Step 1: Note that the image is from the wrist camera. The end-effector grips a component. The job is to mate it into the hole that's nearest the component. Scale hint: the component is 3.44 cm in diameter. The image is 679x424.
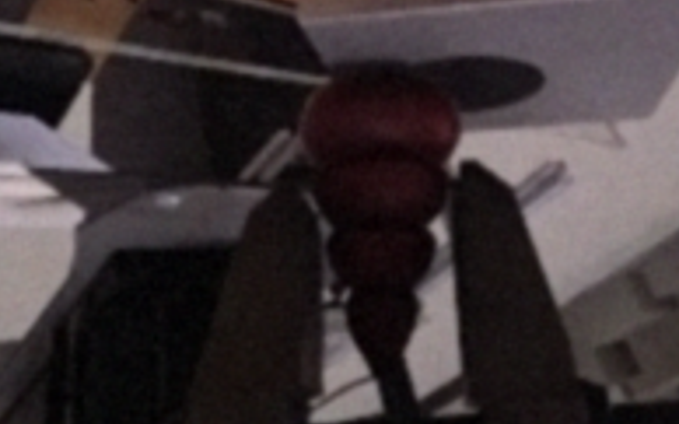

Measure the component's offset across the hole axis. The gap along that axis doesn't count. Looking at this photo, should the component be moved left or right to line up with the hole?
It should be moved right.
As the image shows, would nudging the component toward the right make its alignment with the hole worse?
No
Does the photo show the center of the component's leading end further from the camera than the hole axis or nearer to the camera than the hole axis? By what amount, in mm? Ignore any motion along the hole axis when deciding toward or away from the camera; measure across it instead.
Can't tell exactly from this view: somewhere between 9.0 mm nearer and 2.0 mm further. I'd look again from closer, or from another side.
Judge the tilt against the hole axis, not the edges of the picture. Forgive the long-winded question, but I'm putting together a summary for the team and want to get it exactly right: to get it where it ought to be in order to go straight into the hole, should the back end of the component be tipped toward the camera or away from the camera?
Away
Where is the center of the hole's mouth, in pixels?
(463, 87)
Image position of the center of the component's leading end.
(380, 98)
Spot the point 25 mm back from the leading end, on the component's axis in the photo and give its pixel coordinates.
(381, 215)
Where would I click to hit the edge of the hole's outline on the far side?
(460, 112)
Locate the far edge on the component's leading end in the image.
(385, 127)
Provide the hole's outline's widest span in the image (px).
165
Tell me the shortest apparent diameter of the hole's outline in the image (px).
56
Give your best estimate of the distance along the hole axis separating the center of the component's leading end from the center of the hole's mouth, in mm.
2.8
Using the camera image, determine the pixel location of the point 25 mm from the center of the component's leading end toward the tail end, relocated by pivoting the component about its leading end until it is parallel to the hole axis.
(382, 219)
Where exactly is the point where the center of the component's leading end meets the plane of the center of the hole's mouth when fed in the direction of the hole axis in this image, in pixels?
(380, 86)
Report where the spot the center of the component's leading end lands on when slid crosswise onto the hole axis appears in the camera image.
(464, 99)
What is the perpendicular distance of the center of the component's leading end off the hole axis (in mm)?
18.8
